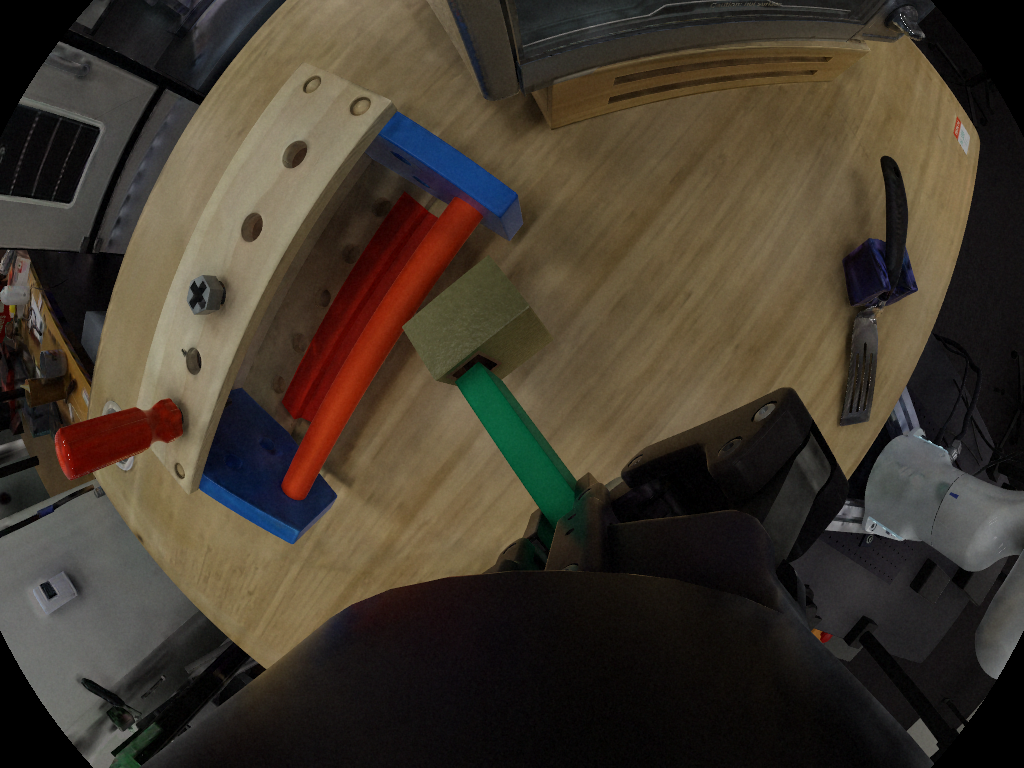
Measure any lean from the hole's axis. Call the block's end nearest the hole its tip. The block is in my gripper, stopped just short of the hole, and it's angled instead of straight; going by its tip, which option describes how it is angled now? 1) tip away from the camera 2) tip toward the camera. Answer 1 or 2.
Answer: 1
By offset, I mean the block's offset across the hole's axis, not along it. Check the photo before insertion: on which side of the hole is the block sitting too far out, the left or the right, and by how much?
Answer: The left, 1.6 mm
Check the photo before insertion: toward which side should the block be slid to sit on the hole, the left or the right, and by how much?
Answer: The right, 1.6 mm
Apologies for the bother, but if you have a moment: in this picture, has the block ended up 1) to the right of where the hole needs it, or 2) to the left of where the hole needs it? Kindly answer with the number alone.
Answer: 2
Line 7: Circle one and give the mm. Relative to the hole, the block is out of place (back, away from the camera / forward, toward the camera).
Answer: Back, away from the camera, 4.9 mm
